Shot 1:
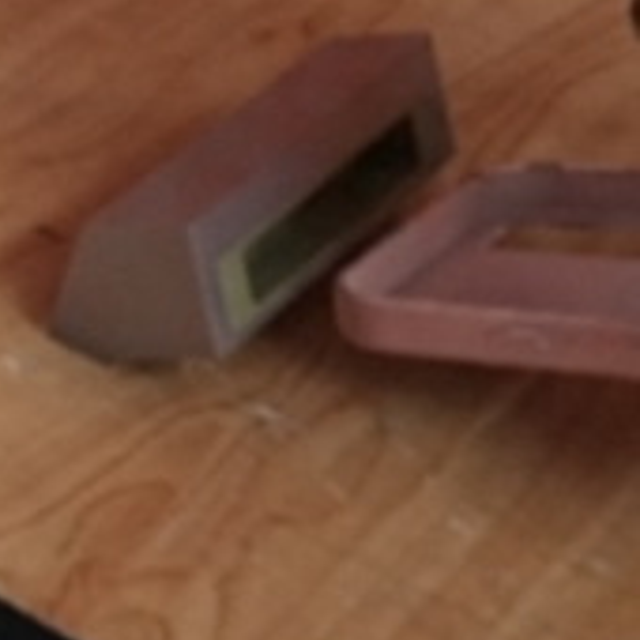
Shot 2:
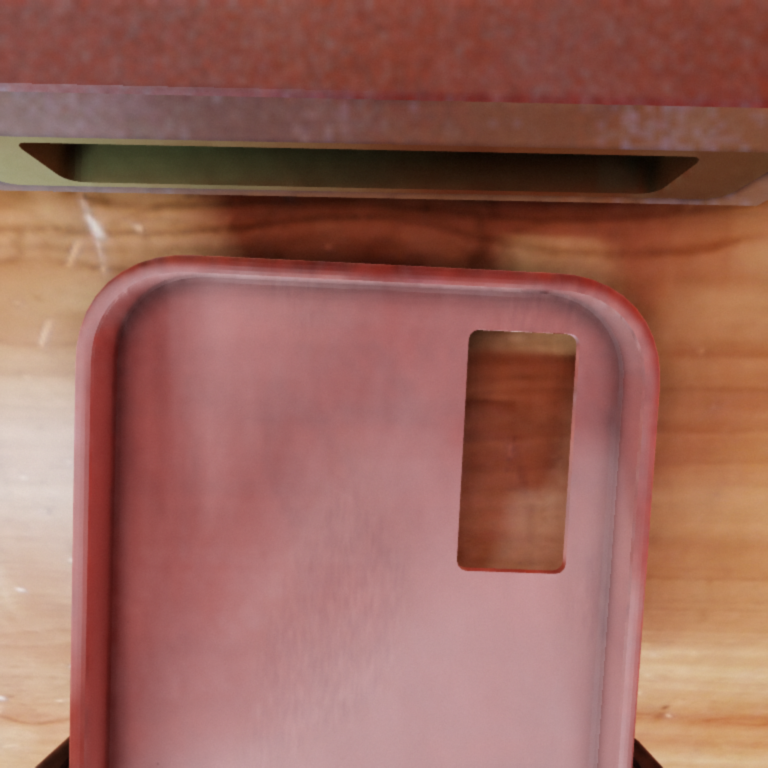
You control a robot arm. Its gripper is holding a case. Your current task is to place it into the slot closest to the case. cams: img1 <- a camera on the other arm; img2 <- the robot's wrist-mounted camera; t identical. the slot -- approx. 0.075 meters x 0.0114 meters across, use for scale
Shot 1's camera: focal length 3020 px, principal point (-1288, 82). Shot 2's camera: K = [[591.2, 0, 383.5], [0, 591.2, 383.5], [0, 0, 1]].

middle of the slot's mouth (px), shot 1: (335, 205)
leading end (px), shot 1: (401, 249)
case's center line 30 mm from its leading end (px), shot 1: (576, 263)
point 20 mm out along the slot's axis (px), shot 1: (447, 203)
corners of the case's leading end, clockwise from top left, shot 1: (324, 279), (468, 169), (473, 220), (331, 333)
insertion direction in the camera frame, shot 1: [-0.60, 0.05, 0.80]
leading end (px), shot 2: (376, 268)
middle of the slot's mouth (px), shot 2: (361, 170)
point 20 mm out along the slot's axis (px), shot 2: (358, 339)
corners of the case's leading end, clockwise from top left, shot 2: (132, 250), (615, 274), (585, 283), (162, 262)
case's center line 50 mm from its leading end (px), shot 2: (360, 632)
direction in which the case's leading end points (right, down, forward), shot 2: [0.05, -1.00, -0.06]
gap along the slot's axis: 9 mm
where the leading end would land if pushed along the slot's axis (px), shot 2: (377, 199)
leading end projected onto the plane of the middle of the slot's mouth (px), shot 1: (350, 249)

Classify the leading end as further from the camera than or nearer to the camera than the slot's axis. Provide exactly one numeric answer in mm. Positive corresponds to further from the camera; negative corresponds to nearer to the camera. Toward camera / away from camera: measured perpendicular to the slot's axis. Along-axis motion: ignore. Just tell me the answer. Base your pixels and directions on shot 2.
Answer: 10

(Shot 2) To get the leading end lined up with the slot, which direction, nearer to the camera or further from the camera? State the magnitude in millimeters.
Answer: nearer, 10 mm

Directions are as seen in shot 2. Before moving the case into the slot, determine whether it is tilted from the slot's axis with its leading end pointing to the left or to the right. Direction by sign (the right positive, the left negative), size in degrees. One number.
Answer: 1

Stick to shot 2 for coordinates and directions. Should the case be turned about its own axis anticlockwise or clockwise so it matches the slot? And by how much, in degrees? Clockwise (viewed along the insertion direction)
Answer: anticlockwise, 1°

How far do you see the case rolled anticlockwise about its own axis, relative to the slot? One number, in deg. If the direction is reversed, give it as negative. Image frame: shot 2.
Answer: -1

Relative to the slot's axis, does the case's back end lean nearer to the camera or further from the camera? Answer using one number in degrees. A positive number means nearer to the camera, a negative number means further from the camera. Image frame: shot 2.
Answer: -5

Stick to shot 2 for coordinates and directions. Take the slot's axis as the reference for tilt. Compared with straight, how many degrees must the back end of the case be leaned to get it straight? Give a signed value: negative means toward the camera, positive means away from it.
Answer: -5°

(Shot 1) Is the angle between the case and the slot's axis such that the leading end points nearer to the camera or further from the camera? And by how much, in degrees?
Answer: 0°

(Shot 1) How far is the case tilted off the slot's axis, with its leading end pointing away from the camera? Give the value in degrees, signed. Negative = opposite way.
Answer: 0
